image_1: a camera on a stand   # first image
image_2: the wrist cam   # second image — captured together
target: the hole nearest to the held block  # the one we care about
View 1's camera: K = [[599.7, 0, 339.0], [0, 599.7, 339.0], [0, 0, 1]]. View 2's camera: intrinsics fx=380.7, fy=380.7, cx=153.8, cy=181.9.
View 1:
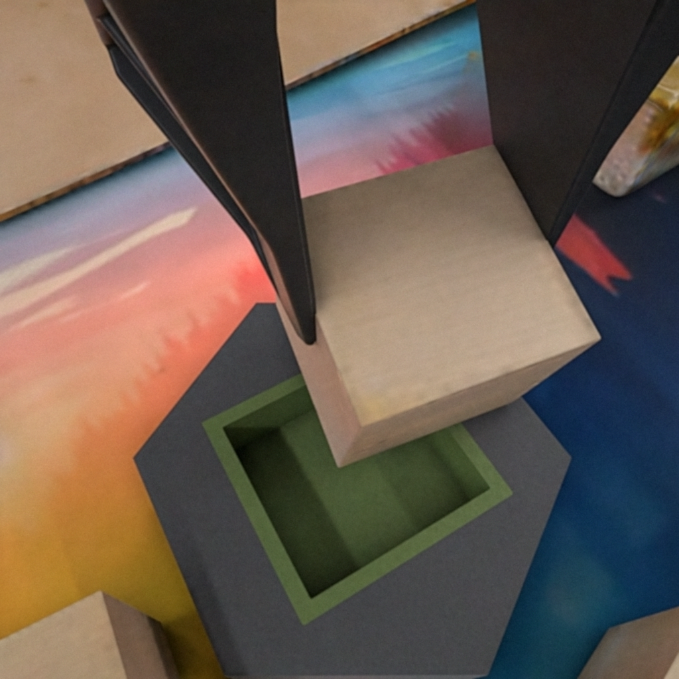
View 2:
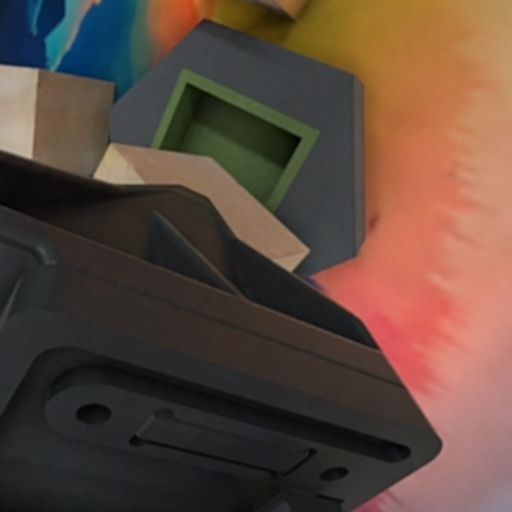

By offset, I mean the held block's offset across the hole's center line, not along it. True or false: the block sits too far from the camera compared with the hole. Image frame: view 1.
True
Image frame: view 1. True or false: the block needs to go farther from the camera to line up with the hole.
False
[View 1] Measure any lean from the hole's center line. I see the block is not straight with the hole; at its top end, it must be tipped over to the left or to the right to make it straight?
It must be tipped to the left.
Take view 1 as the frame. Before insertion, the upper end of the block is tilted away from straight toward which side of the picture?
Right
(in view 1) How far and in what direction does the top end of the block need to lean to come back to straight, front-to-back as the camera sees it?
11° away from the camera
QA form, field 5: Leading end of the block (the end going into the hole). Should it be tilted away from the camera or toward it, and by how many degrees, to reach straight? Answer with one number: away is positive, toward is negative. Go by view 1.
-11°
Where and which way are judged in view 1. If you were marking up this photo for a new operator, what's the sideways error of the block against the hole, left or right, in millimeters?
Right, 8.3 mm
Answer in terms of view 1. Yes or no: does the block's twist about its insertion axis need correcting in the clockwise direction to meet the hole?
No
